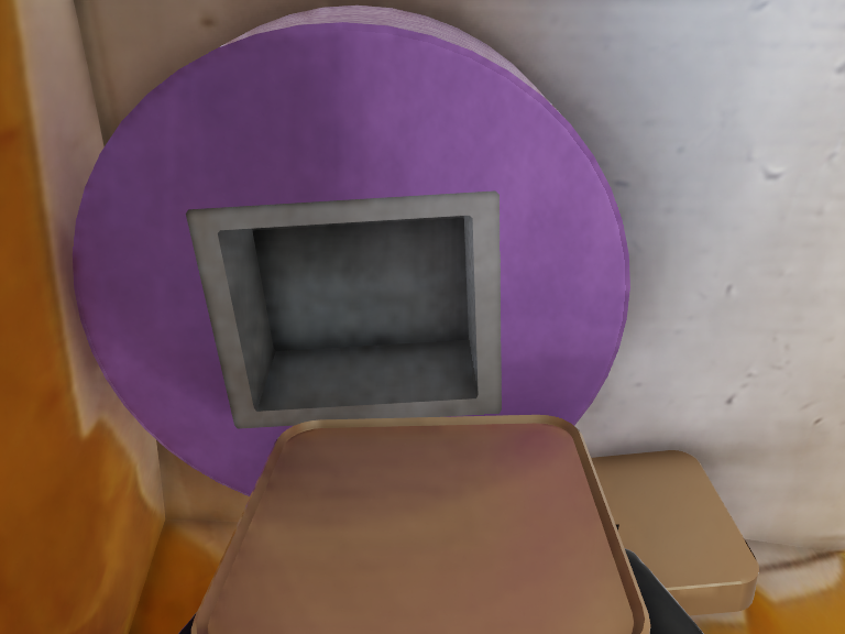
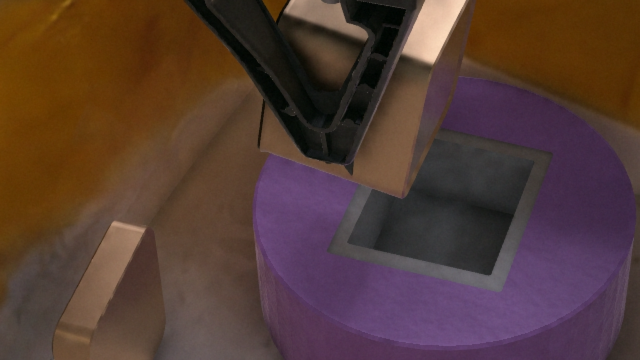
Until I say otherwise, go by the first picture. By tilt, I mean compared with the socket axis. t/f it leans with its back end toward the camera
true
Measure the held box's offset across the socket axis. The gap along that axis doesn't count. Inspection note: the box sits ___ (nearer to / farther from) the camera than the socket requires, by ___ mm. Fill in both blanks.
Farther from, 19.0 mm
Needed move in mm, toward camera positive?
19.0 mm
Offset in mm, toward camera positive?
-19.0 mm
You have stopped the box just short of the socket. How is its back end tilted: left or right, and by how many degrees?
Left, 4°
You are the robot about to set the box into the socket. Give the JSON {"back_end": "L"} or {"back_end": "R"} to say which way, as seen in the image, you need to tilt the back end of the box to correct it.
{"back_end": "R"}
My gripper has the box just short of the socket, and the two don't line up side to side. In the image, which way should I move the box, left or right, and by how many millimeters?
Left, 15.0 mm
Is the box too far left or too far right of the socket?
right
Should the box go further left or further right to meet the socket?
left
